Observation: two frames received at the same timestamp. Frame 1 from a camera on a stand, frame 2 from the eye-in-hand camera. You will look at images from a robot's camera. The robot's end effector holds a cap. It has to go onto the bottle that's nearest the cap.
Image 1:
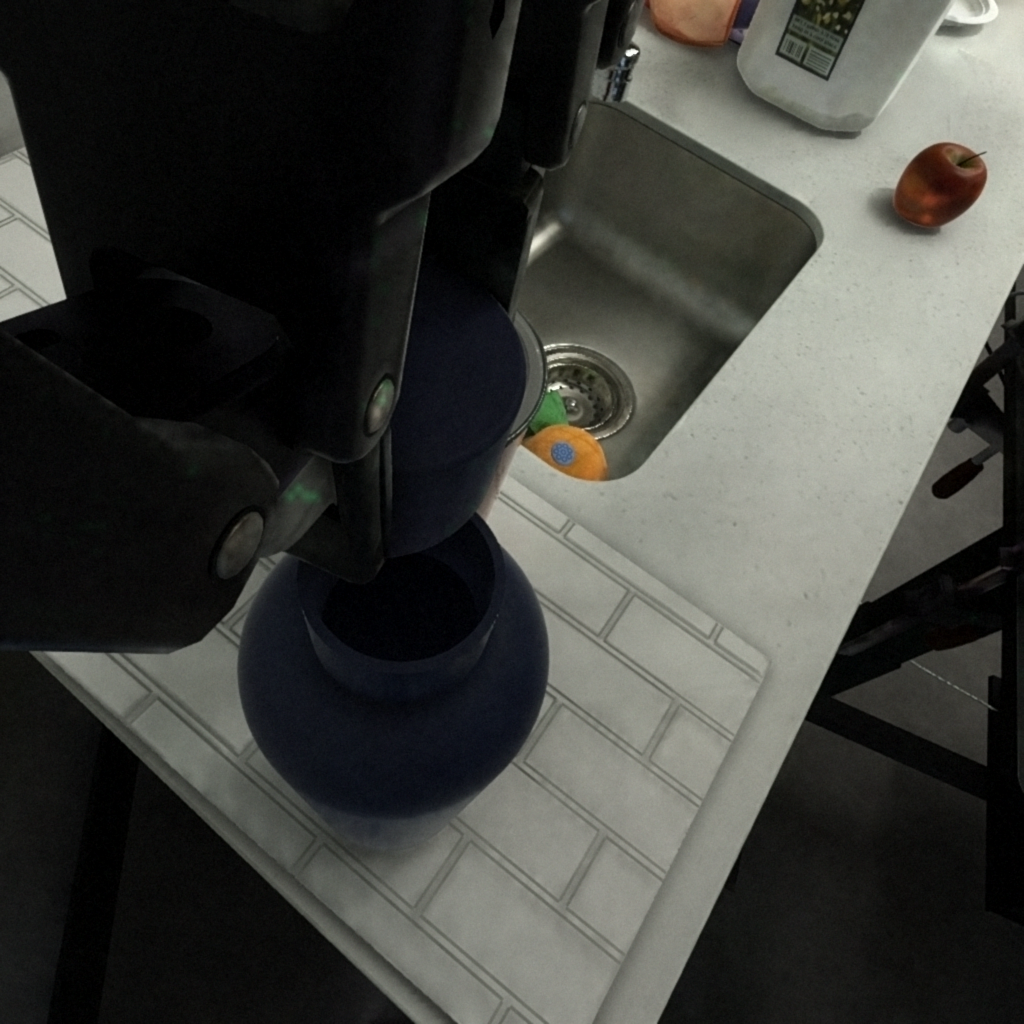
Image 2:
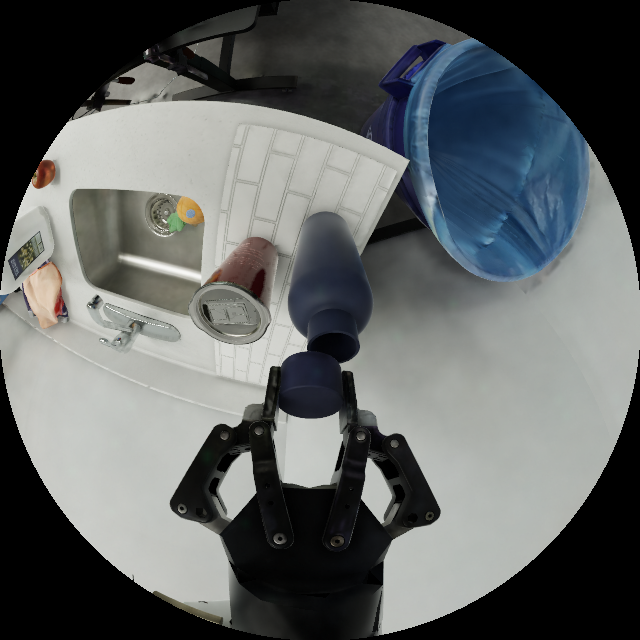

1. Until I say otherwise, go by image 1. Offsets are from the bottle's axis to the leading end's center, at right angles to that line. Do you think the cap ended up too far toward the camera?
No
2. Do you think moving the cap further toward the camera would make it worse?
No
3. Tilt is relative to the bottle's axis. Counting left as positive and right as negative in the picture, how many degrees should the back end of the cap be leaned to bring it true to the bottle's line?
4°
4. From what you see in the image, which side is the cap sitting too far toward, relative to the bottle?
The left
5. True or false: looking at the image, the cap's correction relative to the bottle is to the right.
True
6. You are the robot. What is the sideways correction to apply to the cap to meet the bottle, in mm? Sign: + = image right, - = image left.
+5 mm
